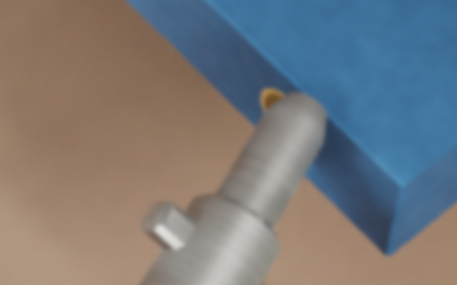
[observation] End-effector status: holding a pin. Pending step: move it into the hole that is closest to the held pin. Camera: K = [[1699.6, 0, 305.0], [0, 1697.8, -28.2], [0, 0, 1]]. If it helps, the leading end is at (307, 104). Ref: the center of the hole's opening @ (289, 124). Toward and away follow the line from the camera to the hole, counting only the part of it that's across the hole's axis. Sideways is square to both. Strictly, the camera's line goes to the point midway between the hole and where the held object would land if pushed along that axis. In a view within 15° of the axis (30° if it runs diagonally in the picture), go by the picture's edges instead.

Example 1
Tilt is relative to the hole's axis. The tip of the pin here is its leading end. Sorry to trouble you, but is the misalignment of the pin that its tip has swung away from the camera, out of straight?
Yes
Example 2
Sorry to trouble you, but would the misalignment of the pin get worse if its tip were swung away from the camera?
Yes
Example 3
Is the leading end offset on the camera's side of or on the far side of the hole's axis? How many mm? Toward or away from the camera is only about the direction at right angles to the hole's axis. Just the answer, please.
Camera's side, 11 mm
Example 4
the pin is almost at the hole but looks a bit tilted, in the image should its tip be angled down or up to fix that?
its tip should be angled down.
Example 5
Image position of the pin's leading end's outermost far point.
(298, 112)
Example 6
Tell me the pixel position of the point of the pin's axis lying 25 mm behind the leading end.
(207, 273)
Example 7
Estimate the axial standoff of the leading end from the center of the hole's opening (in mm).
1 mm
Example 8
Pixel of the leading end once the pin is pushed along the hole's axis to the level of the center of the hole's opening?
(314, 99)
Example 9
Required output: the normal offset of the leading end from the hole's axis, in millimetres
11 mm
